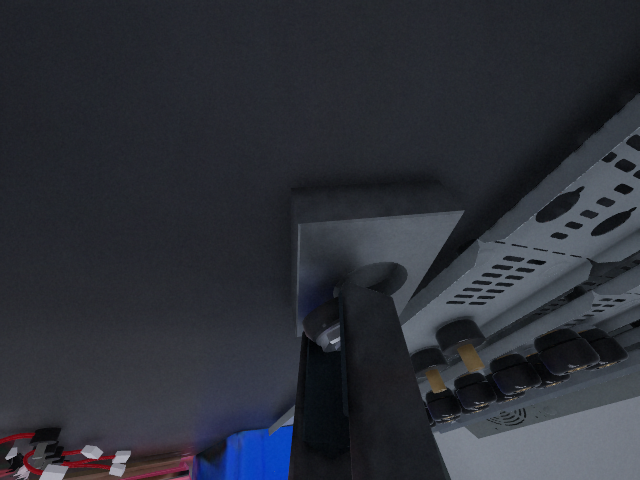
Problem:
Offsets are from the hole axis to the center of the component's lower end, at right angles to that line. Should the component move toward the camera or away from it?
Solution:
toward
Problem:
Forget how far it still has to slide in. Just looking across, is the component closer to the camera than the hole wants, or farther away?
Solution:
farther away
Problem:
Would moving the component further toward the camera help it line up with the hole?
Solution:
Yes
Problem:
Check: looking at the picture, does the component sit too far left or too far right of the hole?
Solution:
Too far left
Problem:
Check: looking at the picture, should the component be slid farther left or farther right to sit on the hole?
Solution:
Farther right
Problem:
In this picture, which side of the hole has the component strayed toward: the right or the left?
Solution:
It has strayed toward the left.
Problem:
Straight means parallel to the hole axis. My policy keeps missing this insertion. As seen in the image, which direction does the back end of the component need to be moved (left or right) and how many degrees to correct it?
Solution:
Left, 10.1 degrees
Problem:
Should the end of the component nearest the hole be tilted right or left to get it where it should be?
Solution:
right
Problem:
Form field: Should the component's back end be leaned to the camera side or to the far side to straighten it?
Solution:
The back end should be leaned 8.3° to the camera side.
